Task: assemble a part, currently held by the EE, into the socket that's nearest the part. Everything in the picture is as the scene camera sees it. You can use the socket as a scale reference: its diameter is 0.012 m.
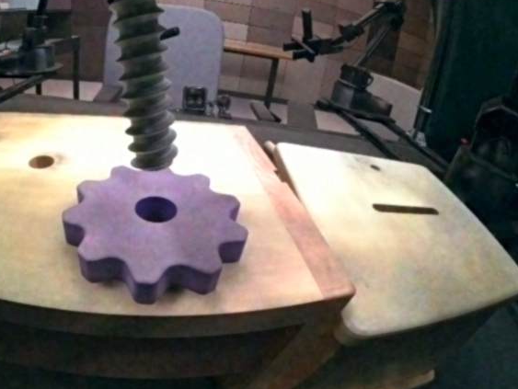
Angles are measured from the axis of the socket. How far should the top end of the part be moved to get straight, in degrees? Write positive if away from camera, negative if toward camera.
-3°
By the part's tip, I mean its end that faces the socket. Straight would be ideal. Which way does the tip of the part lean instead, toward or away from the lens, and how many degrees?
Toward the lens, 3°
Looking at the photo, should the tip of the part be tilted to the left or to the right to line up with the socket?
To the left.
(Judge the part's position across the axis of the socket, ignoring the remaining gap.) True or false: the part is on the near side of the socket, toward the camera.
True
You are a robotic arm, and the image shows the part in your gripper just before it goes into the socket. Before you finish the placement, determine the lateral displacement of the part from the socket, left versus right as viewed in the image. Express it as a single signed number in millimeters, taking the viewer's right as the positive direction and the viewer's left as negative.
-1.7 mm
